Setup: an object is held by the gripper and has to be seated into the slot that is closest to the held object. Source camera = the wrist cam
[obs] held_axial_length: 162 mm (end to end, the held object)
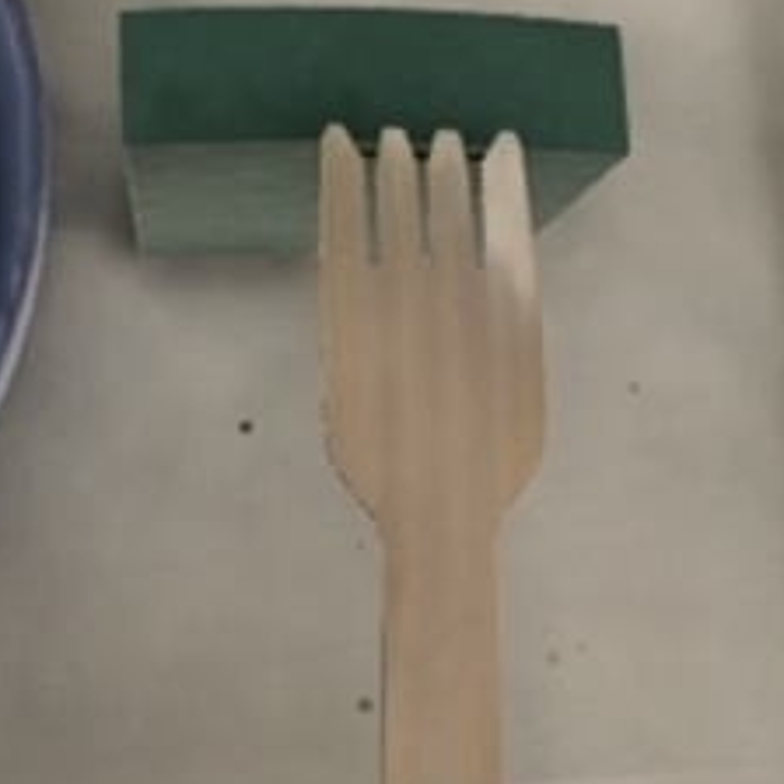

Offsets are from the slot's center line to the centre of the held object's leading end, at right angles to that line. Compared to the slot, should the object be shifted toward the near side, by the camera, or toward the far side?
Toward the far side, 17.1 mm.
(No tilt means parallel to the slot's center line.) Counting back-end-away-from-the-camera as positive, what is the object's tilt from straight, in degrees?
-2.8 degrees
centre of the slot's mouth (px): (422, 155)
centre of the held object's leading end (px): (420, 129)
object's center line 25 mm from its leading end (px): (429, 307)
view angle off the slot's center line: 72.0 degrees
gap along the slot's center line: 1.8 mm
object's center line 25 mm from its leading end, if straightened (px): (429, 309)
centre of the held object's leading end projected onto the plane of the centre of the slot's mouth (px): (420, 117)
